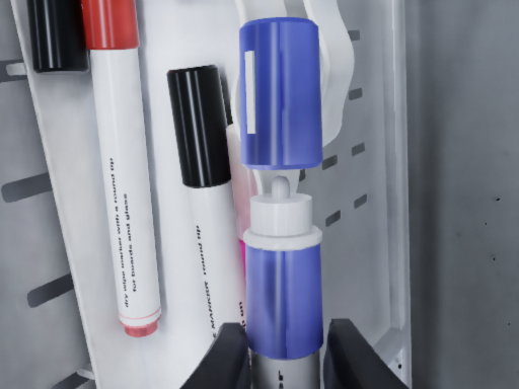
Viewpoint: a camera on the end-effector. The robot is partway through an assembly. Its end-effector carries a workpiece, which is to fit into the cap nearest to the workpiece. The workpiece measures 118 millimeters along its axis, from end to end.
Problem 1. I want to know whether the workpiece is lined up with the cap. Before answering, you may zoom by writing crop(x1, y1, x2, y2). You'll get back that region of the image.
crop(160, 79, 470, 389)
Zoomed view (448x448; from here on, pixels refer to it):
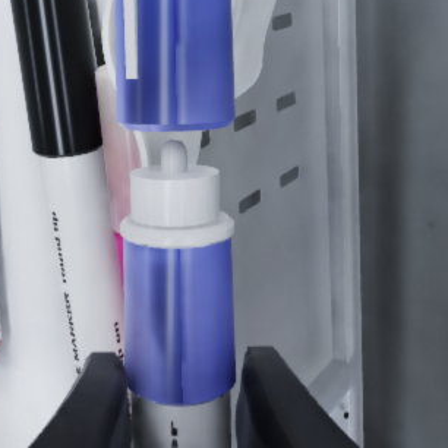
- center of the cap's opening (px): (176, 126)
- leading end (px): (173, 139)
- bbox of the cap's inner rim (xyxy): [126, 122, 225, 131]
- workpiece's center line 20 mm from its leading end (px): (176, 268)
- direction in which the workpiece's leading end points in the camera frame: [-0.03, -0.98, -0.17]
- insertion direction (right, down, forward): [-0.03, -0.99, -0.14]
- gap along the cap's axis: 2.0 mm
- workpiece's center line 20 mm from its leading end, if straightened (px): (176, 269)
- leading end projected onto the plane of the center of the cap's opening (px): (173, 126)
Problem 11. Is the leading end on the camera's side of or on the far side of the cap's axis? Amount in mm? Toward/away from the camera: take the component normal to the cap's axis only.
Hard to tell from this view: probably between 9.0 mm to the camera's side and 2.0 mm to the far side. I'd look again from closer, or from another side.
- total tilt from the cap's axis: 2°
